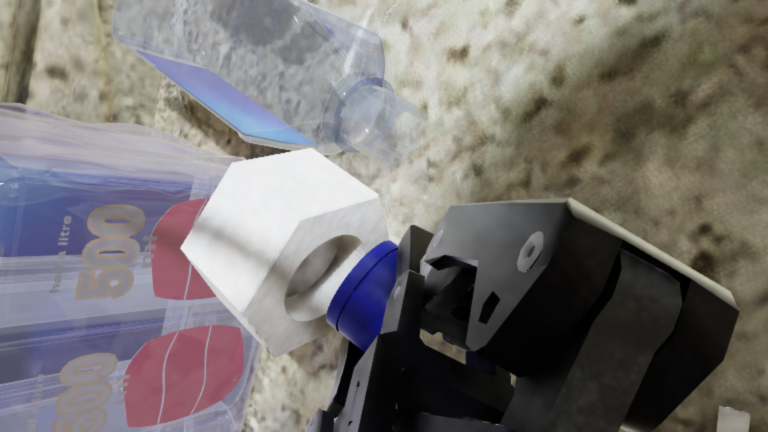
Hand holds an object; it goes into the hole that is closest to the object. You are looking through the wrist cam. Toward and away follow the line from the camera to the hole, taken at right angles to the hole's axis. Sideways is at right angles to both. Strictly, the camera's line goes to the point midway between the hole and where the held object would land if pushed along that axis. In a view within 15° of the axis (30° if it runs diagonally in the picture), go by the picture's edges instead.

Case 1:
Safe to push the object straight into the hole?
Not yet. Swing the object's tail end 14° toward the camera, pivoting on its leading end. Move the object 6.2 mm down in the image and 4.2 mm away from the camera. Then slide it straight in.
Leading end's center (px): (361, 282)
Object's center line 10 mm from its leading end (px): (386, 301)
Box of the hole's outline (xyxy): [284, 234, 364, 321]
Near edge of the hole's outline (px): (303, 259)
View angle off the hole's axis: 58°
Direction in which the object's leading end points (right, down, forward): [-0.77, -0.56, 0.30]
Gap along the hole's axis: 13.0 mm
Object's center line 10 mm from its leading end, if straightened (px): (383, 300)
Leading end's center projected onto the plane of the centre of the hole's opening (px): (333, 259)
